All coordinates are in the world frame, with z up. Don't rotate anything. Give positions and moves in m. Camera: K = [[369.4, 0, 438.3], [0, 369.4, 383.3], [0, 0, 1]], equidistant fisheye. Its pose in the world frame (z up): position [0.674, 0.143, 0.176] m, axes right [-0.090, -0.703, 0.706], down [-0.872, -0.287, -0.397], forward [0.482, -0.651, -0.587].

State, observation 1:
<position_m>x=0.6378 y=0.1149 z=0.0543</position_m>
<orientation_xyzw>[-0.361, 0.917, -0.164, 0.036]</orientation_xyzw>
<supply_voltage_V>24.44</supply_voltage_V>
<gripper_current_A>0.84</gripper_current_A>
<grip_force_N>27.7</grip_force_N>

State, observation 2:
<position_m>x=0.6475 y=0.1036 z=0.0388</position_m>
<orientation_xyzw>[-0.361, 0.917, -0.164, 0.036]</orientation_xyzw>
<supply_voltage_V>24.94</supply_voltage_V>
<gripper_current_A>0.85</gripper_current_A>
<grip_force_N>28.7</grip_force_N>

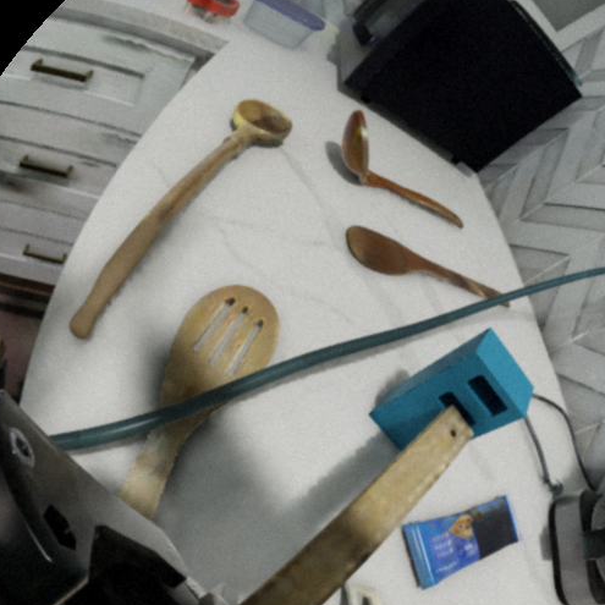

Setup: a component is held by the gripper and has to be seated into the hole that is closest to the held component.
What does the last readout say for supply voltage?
24.94 V
